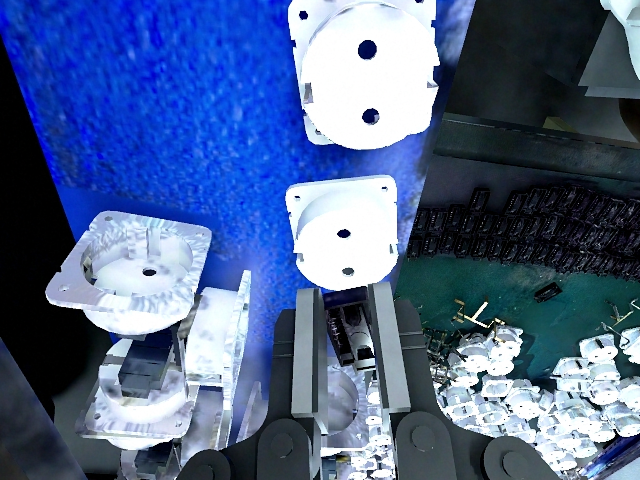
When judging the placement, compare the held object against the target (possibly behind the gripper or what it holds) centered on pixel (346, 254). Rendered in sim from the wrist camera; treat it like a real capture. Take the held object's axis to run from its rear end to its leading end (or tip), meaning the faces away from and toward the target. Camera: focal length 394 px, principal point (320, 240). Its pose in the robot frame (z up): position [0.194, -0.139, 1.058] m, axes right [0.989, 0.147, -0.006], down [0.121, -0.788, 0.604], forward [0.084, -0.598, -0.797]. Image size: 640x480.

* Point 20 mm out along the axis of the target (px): (348, 290)
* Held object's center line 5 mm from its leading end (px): (356, 334)
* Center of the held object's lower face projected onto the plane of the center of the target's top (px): (351, 275)
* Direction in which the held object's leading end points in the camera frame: [0.04, -0.54, 0.84]

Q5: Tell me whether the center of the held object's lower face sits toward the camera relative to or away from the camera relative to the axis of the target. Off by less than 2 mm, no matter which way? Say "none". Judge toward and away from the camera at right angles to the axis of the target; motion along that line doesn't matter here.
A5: Away

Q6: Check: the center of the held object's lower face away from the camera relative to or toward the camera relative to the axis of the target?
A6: Away

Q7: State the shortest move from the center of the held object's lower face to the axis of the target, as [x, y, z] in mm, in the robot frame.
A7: [-4.3, 10.9, 0.0]

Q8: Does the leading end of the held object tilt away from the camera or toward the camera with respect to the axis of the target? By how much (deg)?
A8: 5° away

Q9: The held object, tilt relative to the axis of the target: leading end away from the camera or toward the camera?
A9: Away
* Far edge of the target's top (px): (349, 292)

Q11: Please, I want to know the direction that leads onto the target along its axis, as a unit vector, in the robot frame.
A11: [0.00, 0.00, -1.00]
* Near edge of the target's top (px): (342, 210)

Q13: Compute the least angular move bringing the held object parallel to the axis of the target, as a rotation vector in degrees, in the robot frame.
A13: [4, 2, 0]
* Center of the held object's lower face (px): (355, 324)
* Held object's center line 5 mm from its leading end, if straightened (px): (356, 335)
